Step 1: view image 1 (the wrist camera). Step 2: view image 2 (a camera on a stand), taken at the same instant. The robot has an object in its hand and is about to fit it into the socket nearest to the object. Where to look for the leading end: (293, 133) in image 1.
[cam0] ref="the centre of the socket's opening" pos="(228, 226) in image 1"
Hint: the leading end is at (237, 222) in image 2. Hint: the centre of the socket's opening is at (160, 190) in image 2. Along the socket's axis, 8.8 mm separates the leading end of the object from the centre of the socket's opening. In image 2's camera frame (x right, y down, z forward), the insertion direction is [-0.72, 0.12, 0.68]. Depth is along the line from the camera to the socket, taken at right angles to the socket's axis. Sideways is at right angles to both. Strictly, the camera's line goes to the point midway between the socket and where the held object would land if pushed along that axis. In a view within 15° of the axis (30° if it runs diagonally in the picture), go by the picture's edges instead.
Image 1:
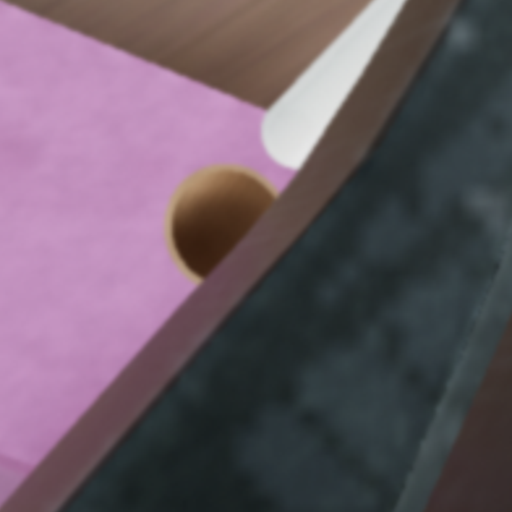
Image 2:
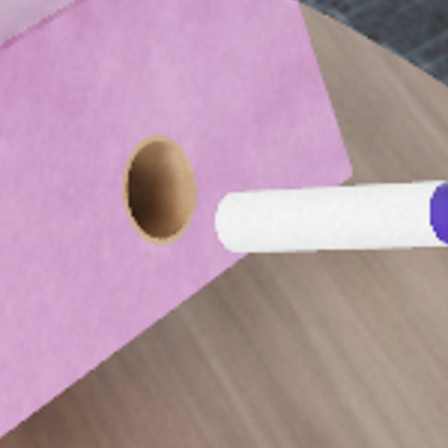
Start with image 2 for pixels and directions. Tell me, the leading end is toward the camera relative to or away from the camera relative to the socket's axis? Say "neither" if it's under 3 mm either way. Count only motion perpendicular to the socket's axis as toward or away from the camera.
neither
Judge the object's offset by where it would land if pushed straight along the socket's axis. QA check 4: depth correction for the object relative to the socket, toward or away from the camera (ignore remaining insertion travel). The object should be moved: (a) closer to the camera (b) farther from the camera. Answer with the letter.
a
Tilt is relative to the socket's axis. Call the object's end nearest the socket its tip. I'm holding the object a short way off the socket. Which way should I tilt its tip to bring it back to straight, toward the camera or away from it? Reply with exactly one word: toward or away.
toward
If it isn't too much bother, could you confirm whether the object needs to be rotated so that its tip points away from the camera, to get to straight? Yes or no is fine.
No
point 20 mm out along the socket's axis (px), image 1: (333, 87)
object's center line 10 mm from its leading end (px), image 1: (355, 71)
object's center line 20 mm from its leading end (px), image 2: (398, 215)
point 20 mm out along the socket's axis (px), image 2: (326, 180)
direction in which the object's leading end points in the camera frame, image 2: [-0.65, 0.12, 0.75]
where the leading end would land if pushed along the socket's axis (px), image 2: (166, 225)
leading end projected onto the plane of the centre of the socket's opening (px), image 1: (250, 191)
